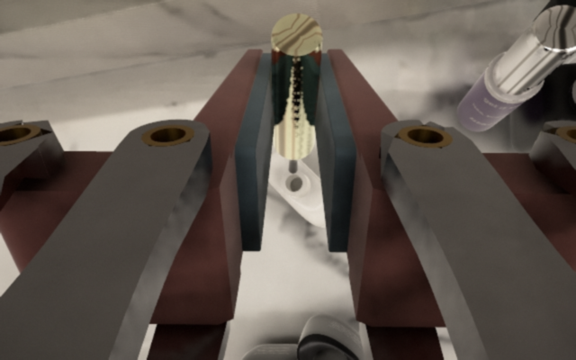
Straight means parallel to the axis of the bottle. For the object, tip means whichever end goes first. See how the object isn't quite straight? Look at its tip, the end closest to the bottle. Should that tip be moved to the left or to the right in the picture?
Right
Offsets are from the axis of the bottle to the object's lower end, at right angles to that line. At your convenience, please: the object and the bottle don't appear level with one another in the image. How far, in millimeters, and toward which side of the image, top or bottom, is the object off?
Toward the top, 5.9 mm
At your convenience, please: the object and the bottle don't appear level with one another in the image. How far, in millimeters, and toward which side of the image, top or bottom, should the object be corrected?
Toward the bottom, 5.9 mm
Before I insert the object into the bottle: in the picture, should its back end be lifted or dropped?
Dropped
